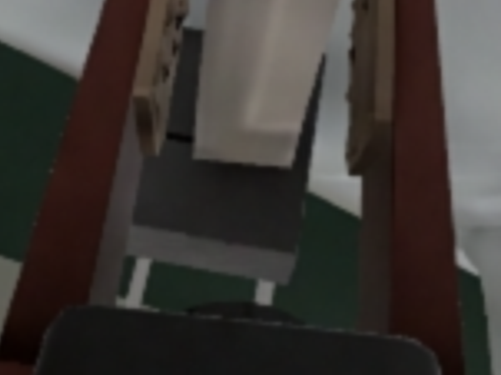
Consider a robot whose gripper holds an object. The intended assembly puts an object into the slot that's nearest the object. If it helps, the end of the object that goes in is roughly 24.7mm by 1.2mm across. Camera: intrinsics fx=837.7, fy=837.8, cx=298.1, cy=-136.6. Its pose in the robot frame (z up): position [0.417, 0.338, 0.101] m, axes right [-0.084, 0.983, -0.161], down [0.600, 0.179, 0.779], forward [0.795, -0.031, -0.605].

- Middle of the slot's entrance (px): [212, 143]
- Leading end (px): [242, 161]
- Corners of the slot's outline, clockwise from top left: [165, 131], [262, 149], [261, 156], [163, 138]
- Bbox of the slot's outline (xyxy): [163, 131, 262, 156]
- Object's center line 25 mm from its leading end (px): [247, 123]
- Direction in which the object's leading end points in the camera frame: [-0.10, 0.62, 0.77]
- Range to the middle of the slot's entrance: 22.7 cm
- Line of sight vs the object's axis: 19°

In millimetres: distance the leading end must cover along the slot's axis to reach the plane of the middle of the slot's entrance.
Unclear at this size: probably 0 to 5 mm. A closer look would settle it.
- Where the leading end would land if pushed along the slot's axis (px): [242, 161]
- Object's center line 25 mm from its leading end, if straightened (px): [246, 126]

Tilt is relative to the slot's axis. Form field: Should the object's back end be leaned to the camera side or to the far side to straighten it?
The back end should be leaned 2° to the camera side.

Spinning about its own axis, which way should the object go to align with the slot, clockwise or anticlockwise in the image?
It should go clockwise.

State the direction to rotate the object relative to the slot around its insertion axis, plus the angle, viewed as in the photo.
clockwise, 4°

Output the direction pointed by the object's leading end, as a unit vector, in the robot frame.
[1.00, -0.01, 0.03]

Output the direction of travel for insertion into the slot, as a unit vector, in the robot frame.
[1.00, 0.00, 0.00]

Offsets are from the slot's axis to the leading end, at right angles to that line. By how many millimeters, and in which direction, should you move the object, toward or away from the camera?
4.3 mm away from the camera

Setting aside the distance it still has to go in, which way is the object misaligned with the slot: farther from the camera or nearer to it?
Nearer

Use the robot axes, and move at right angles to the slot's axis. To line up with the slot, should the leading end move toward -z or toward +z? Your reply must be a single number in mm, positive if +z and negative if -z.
-3.0

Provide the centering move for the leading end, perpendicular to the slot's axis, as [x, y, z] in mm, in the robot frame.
[0.0, -8.4, -3.0]
